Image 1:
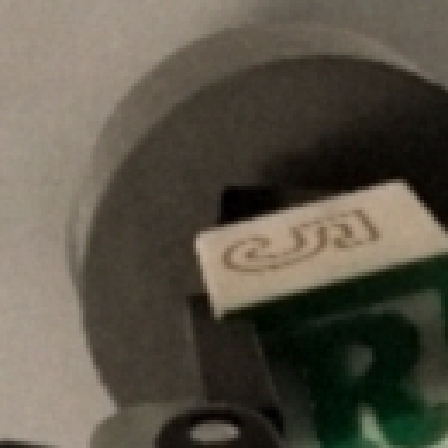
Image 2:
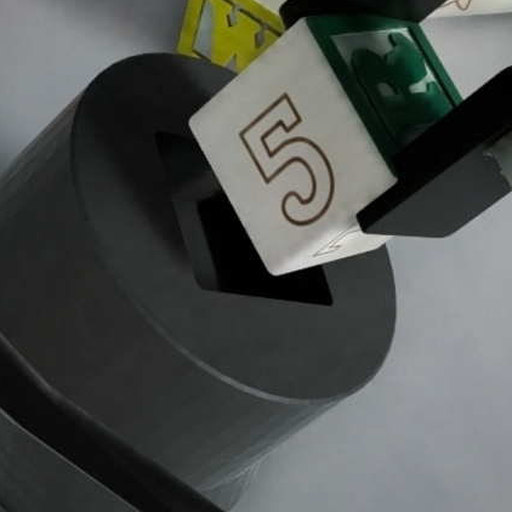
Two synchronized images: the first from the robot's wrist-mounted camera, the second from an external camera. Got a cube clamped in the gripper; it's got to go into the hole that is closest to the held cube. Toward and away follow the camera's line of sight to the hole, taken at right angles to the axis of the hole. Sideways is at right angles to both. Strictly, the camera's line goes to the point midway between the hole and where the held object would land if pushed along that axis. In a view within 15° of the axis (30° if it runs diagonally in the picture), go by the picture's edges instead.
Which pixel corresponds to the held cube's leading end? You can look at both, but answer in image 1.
x=321, y=303
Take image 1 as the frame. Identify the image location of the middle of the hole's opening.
x=317, y=290
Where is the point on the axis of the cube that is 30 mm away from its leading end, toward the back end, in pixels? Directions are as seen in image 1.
x=360, y=390
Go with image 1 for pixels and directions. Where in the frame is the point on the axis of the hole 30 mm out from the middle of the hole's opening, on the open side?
x=357, y=367
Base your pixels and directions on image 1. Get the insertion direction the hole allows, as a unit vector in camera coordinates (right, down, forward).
[-0.06, -0.28, 0.96]
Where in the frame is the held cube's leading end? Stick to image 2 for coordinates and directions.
x=283, y=187
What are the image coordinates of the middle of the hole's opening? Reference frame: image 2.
x=244, y=219
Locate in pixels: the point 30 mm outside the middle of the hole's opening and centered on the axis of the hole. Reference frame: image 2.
x=354, y=126
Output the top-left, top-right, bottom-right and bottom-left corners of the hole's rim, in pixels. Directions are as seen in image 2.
x=152, y=130, x=286, y=156, x=335, y=306, x=198, y=290
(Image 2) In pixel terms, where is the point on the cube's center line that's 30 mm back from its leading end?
x=401, y=92
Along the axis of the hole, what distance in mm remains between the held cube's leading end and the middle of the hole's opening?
13.3 mm
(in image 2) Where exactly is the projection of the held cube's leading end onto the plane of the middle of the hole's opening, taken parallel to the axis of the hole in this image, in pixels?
x=235, y=227
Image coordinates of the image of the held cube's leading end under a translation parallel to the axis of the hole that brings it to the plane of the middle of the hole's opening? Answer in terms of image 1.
x=305, y=272
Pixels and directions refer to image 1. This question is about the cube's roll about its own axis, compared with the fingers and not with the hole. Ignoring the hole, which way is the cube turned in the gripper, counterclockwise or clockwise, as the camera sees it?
It's turned counterclockwise in the gripper.
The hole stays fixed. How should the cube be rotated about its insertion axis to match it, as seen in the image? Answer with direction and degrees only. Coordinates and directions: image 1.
clockwise 18.0 degrees
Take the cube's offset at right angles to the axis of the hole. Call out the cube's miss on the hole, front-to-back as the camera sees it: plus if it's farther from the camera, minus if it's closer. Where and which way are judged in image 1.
-3.4 mm
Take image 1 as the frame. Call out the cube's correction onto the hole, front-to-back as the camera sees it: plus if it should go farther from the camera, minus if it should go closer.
+3.4 mm
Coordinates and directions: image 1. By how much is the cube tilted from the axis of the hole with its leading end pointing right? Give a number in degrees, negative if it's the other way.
1.2
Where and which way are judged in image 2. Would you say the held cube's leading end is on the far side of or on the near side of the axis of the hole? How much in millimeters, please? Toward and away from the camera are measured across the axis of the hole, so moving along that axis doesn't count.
Near side, 3.4 mm
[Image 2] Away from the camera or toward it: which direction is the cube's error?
Toward the camera.
